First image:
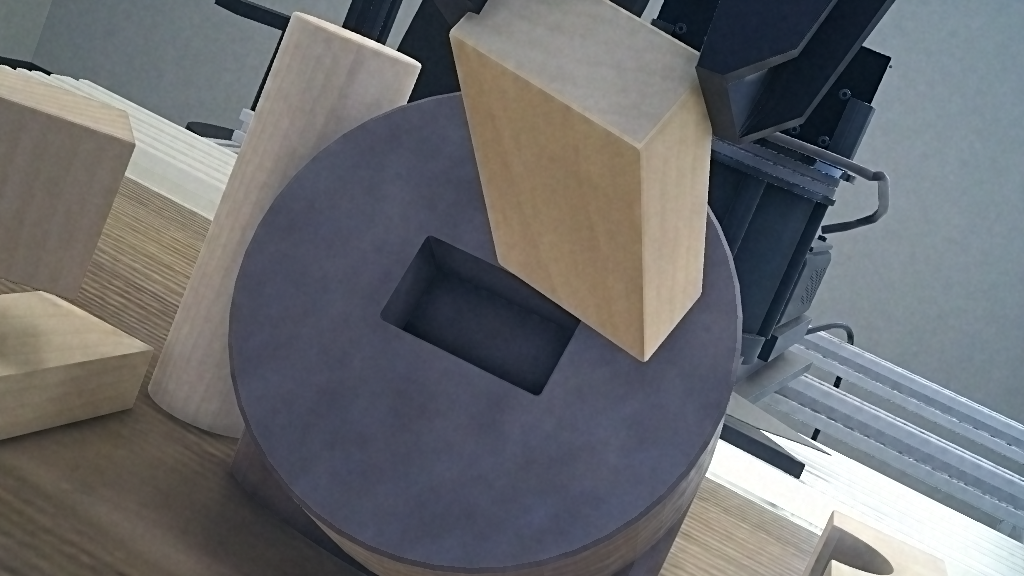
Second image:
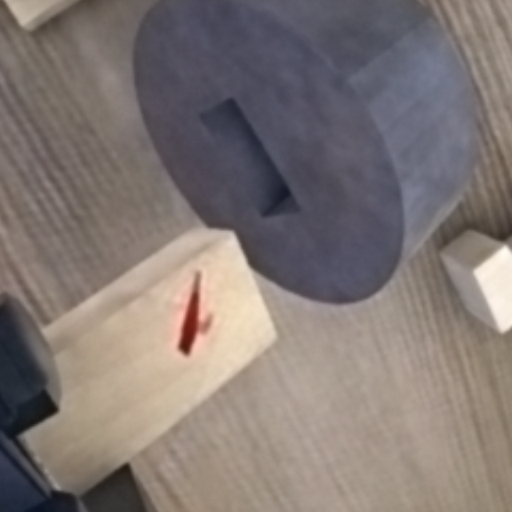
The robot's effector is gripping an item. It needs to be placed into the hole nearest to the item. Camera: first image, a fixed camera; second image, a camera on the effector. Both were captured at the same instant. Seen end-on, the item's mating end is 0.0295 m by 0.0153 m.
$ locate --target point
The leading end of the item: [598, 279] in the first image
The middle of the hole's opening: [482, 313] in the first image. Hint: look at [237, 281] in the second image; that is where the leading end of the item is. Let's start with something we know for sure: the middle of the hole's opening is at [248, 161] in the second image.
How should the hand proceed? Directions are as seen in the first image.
Tilt the item's rear end 5 deg toward the camera, pivoting on its leading end. Twist it 10 deg counterclockwise, as seen from its rear end. Move the item 20.1 mm left and 6.0 mm away from the camera. Then guide it straight in.
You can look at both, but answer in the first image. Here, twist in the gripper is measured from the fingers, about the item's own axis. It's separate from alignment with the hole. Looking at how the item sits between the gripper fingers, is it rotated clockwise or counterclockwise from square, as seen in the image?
Clockwise
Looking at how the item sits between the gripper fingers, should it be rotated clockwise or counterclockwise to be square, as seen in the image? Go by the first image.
Counterclockwise
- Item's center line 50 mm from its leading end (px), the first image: [585, 98]
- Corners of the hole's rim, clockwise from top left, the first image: [428, 233], [587, 309], [539, 397], [377, 317]
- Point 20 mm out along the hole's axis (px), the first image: [471, 269]
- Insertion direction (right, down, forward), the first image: [0.07, 0.37, 0.93]
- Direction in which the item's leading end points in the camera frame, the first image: [0.09, 0.45, 0.89]
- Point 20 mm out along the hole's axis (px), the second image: [191, 204]
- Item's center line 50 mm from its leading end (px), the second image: [62, 412]
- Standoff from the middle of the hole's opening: 23.6 mm
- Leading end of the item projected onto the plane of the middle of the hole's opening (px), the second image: [303, 224]
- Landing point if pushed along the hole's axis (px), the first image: [599, 330]
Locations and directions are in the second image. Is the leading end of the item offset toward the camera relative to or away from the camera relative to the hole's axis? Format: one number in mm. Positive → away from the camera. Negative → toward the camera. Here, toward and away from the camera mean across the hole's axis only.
-1.3
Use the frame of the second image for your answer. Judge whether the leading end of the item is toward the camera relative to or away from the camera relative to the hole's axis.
Toward
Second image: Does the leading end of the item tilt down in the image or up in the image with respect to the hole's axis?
Down
